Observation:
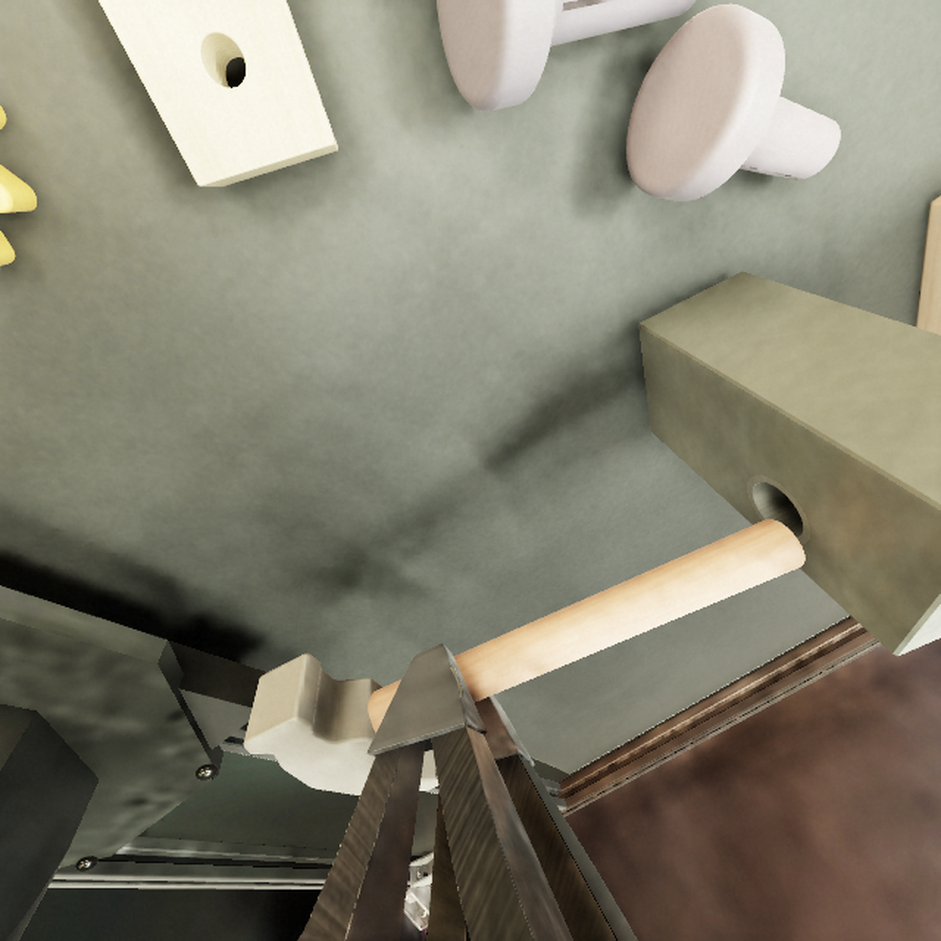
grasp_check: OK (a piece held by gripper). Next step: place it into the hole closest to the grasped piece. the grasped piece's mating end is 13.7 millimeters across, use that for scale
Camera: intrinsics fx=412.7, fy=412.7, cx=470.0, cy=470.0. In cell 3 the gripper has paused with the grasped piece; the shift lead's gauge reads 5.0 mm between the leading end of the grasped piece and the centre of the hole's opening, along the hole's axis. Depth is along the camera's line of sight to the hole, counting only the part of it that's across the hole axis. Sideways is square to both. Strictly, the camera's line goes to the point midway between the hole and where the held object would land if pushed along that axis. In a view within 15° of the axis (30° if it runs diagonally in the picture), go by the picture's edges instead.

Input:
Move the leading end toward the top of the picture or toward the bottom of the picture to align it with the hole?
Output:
Up

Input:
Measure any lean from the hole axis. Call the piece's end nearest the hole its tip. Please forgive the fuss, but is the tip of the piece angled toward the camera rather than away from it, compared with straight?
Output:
Yes

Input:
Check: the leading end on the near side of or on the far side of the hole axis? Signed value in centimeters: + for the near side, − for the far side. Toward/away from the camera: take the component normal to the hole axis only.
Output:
+0.49

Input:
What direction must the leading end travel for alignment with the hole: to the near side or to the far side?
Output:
Far side

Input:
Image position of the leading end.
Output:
x=788, y=540

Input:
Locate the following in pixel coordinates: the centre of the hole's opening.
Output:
x=776, y=509

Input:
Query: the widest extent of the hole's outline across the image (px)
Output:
69 px

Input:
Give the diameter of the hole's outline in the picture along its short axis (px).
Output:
31 px

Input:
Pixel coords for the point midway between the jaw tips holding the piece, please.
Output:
x=452, y=658

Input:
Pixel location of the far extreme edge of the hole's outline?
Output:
x=763, y=516

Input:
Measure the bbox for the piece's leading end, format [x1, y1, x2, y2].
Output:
[769, 517, 809, 564]

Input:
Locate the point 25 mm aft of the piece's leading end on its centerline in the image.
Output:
x=696, y=579

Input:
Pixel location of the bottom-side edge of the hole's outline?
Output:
x=798, y=537

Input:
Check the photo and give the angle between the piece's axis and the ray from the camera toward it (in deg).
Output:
69°

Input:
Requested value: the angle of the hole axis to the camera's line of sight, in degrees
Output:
63°

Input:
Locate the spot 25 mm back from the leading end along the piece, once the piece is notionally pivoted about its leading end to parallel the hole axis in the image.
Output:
x=699, y=580

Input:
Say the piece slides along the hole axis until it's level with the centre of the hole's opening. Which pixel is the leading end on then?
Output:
x=806, y=532
